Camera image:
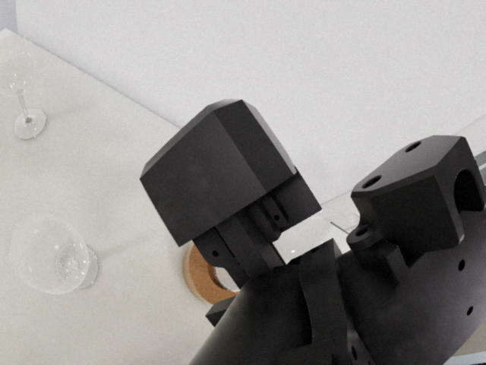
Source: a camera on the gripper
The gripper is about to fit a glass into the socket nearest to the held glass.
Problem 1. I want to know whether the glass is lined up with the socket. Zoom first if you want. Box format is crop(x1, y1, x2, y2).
crop(150, 125, 390, 365)
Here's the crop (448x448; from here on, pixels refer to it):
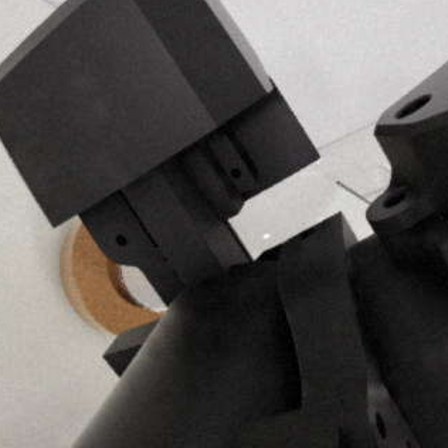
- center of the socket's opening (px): (148,264)
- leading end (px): (160,266)
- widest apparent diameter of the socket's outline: 88 px
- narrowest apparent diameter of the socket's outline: 79 px
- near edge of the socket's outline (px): (107,270)
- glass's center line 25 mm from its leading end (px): (181,262)
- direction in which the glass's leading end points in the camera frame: [-0.49, 0.40, 0.77]
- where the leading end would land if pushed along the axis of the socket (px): (139,270)
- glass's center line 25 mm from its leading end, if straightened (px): (181,262)

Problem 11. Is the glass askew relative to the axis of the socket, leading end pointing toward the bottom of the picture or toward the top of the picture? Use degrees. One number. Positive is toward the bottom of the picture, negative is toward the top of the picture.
0

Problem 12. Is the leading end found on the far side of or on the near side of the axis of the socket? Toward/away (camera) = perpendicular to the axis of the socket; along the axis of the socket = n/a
near side

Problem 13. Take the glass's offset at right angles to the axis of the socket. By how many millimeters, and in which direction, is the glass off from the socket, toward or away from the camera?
7 mm toward the camera
